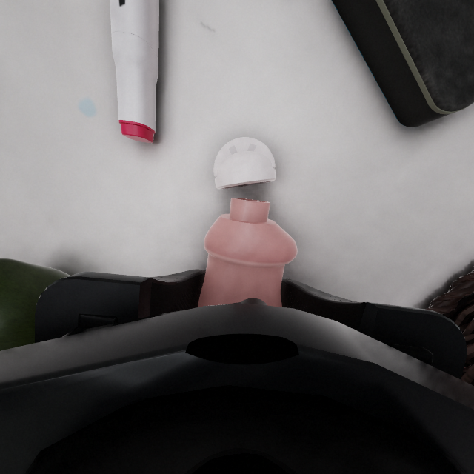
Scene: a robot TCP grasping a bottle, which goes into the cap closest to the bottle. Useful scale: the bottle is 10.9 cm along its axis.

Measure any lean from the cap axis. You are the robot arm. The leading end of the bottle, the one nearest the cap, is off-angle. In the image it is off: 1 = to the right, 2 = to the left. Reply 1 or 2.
1

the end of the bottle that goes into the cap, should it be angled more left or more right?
left

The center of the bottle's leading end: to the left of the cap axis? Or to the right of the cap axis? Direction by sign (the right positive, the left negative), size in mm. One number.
2

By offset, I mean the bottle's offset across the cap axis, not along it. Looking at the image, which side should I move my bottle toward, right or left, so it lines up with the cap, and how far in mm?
Left, 2 mm

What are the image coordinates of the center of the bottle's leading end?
(250, 200)

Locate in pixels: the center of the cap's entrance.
(245, 185)

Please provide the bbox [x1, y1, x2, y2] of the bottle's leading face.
[231, 197, 270, 202]

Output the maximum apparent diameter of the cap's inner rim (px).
51 px

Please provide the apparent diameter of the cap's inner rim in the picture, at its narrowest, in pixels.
2 px

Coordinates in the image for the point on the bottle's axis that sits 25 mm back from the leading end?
(244, 248)

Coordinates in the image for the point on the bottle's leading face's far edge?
(250, 199)

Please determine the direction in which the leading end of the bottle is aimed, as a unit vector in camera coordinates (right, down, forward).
[0.11, -0.96, -0.27]

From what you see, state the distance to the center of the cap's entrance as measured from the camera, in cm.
8.2 cm

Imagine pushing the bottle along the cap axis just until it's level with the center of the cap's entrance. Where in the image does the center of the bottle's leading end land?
(248, 184)

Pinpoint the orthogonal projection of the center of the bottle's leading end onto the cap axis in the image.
(247, 200)
